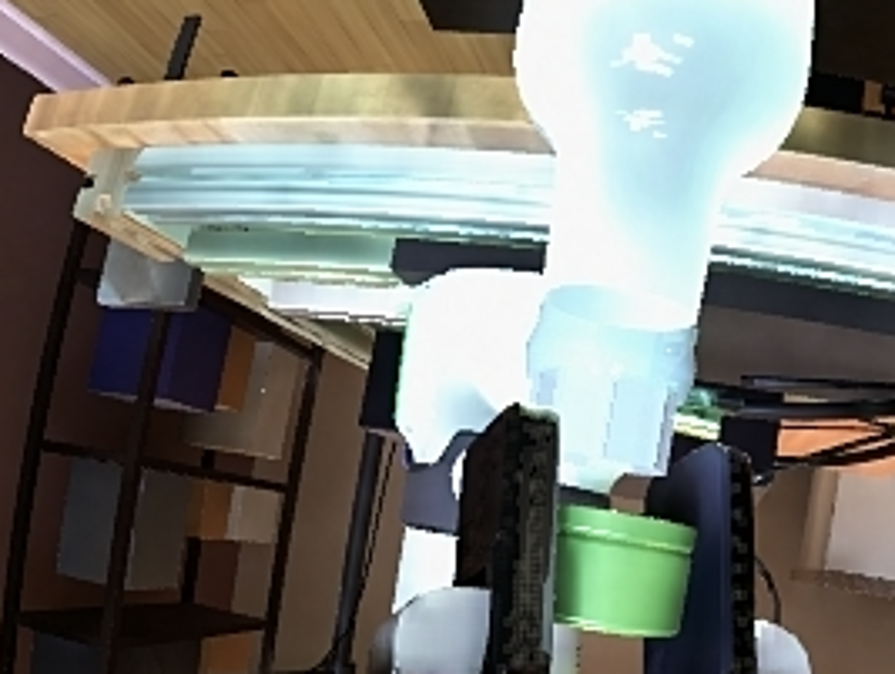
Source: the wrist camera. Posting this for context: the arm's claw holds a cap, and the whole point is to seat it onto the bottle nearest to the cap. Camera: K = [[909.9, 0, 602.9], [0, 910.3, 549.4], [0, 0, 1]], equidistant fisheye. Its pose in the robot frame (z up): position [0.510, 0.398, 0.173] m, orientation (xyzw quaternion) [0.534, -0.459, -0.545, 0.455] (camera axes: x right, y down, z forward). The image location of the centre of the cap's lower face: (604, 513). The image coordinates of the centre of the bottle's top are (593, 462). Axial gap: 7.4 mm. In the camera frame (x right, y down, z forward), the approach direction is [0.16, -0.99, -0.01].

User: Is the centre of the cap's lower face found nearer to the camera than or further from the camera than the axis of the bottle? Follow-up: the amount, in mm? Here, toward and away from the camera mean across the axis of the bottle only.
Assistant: Can't tell exactly from this view: probably between 7.0 mm nearer and 17.0 mm further. A closer look or another angle would help.

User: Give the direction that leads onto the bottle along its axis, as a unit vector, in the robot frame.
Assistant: [0.00, 0.00, -1.00]

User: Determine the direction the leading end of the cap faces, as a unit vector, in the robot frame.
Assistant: [-0.01, 0.00, -1.00]

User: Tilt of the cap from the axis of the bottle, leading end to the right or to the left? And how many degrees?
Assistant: 0°

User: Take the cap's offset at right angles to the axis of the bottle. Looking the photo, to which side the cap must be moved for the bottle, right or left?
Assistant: Left

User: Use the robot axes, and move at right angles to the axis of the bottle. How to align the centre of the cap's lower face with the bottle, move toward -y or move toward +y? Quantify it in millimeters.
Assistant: +y, 2.9 mm

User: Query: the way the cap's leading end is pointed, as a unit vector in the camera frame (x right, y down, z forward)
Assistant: [0.16, -0.99, 0.00]

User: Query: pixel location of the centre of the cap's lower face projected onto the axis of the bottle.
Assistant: (584, 511)

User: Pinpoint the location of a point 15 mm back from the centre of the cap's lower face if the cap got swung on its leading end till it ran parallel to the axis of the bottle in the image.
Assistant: (587, 614)

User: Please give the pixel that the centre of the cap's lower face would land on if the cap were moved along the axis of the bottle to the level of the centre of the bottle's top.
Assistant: (612, 464)
